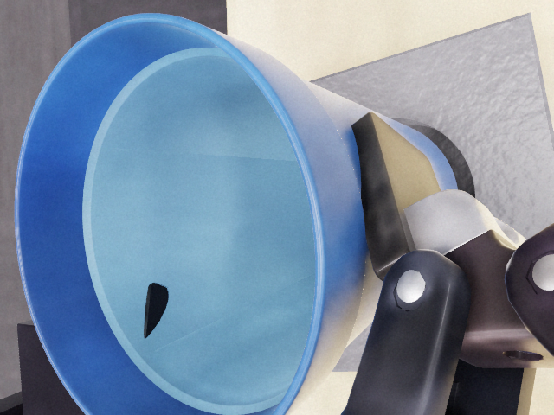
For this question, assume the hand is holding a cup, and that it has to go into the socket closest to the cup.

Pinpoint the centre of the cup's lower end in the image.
(380, 201)

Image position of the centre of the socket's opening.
(390, 198)

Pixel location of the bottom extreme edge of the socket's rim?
(389, 277)

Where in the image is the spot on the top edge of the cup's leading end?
(380, 122)

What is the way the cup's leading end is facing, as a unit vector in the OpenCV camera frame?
[0.57, -0.08, 0.82]

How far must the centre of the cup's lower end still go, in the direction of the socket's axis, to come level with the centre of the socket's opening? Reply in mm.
Hard to tell from nearly end-on: probably 13 to 35 mm. A look from the side would help.

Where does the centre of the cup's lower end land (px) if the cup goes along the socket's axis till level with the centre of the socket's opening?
(392, 199)

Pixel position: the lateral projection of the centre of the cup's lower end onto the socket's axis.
(378, 200)

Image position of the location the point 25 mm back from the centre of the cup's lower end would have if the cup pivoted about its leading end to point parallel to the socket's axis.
(361, 204)

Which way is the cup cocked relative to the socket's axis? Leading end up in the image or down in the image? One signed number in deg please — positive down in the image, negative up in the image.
-1

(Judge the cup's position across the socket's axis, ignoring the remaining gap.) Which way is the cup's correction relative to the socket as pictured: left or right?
Left

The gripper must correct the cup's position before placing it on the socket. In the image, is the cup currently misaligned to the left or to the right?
To the right

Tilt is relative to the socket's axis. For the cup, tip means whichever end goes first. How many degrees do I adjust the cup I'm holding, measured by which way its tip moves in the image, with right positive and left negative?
-8°

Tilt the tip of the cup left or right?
Left
